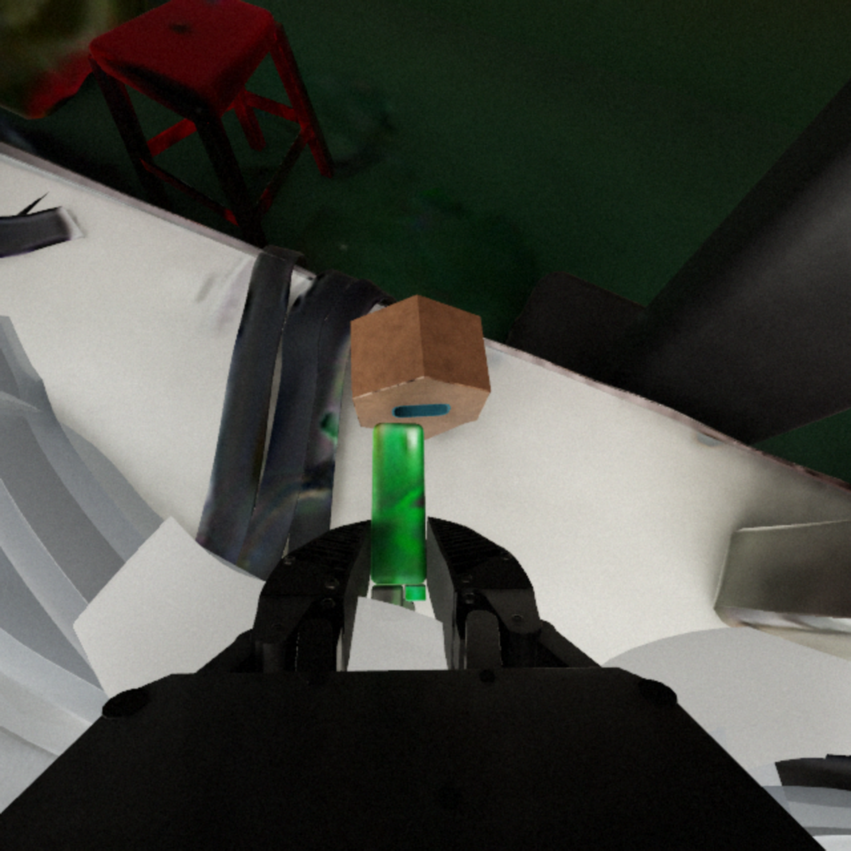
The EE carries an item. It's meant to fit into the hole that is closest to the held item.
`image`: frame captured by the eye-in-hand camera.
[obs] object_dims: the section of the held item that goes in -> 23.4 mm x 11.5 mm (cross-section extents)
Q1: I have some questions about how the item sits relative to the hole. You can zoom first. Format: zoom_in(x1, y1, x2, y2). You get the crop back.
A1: zoom_in(210, 340, 510, 640)
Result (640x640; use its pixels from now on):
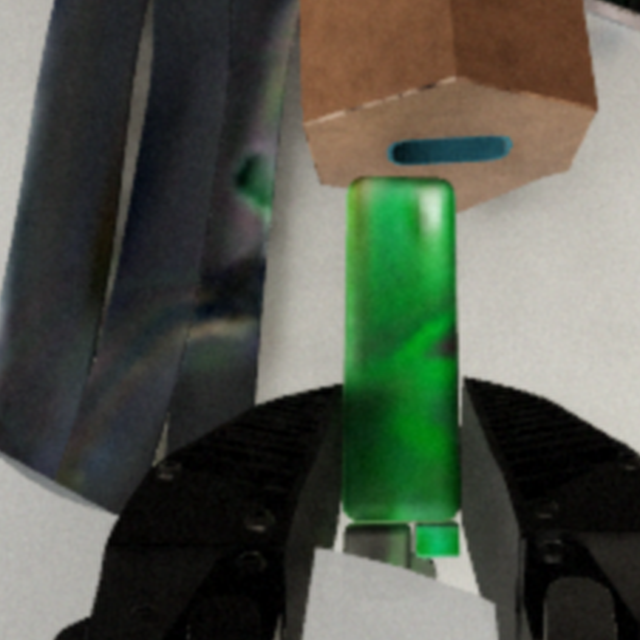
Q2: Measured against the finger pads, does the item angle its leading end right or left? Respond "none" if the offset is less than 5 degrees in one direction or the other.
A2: none
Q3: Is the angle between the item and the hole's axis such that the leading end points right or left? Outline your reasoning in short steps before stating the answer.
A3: Leading end at (401,179)
50 mm back along its center line: (397,422)
If it were straight, that would be at (415,421)
The difference has a component of 18.4 px left
At about 5.11 px/mm, that's 18.4 / 5.11 = 3.6 mm
Its back end leans asin(3.6 / 50) = 4° that way, so its leading end points right
Answer: Right
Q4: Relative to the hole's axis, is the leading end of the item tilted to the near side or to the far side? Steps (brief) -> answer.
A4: If it were straight, the item would be seen about 70° from end-on
It's seen about 74° from end-on
Its back end leans 74 - 70 = 4° to the far side, so its leading end points to the near side
Answer: Near side
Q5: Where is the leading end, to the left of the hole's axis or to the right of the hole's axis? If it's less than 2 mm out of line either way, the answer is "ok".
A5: Left
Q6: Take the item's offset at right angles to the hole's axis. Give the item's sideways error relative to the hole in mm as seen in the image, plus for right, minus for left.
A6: -11.0 mm
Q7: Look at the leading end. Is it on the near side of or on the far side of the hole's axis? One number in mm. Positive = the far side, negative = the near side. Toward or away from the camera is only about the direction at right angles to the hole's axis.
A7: -9.2
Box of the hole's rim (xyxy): [391, 135, 508, 165]
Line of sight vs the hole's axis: 68 degrees
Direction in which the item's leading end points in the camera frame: [0.00, -0.96, 0.28]
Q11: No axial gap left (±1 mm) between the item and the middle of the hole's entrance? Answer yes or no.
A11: No
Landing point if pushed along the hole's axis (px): (398,138)
